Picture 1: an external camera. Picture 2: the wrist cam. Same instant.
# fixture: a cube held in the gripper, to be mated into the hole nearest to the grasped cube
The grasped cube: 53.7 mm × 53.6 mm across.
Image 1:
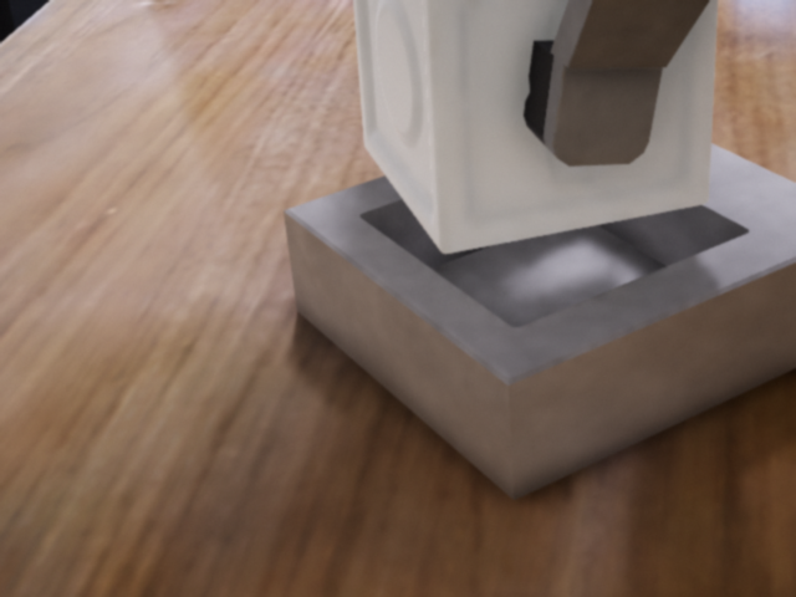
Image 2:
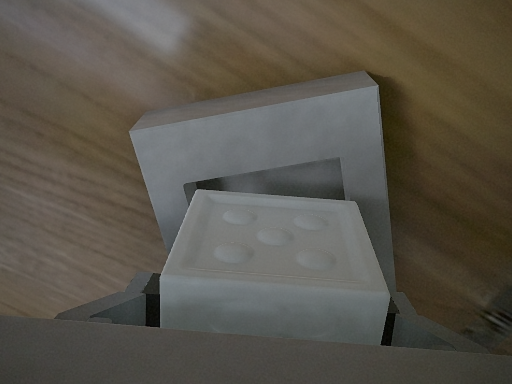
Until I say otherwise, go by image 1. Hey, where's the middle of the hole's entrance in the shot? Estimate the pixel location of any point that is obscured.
(548, 222)

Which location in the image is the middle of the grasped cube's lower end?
(527, 175)

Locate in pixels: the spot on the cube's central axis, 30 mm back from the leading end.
(524, 32)

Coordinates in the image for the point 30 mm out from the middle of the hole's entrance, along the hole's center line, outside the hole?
(544, 86)

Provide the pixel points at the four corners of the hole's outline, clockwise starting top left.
(357, 215), (575, 138), (752, 231), (514, 329)

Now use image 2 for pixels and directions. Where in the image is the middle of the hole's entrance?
(276, 240)

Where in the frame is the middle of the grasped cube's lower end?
(270, 263)

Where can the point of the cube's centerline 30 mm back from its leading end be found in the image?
(268, 317)

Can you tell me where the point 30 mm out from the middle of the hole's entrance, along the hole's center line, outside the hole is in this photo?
(277, 289)

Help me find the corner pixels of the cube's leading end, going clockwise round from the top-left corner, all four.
(195, 187), (357, 200), (335, 330), (193, 319)

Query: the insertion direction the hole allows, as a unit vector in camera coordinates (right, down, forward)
[0.02, -0.42, 0.91]

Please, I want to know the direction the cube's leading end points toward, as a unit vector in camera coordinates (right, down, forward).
[0.04, -0.39, 0.92]

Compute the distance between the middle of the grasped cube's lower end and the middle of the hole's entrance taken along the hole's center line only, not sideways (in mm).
10.5 mm

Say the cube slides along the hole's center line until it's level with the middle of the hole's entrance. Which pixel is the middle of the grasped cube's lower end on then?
(269, 247)

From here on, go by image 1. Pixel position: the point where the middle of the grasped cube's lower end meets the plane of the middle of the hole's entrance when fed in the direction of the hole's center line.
(529, 221)

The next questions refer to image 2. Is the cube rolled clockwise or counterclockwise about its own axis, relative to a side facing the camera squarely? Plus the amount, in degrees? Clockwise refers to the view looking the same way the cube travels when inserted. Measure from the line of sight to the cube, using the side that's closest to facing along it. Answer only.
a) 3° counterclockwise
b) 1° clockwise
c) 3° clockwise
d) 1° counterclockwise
c

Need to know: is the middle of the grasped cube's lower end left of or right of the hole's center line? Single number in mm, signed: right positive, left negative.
-2.5

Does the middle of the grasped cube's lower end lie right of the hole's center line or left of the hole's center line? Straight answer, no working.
left

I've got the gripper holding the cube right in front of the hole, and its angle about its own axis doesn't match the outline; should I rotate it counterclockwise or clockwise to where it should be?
Rotate it 15° counterclockwise.

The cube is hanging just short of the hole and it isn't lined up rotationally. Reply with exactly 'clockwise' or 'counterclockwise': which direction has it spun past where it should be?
clockwise

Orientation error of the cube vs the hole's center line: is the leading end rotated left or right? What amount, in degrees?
right, 1°

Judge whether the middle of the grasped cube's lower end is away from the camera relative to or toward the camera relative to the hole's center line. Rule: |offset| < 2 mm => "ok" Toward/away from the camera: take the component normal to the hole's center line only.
away

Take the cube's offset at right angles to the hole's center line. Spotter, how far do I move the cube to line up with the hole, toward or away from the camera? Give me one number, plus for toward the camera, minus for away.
+3.1 mm

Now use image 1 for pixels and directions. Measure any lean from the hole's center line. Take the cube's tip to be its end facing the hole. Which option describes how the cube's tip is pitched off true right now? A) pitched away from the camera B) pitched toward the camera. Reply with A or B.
B

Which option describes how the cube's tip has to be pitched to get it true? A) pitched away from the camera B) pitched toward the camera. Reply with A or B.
A
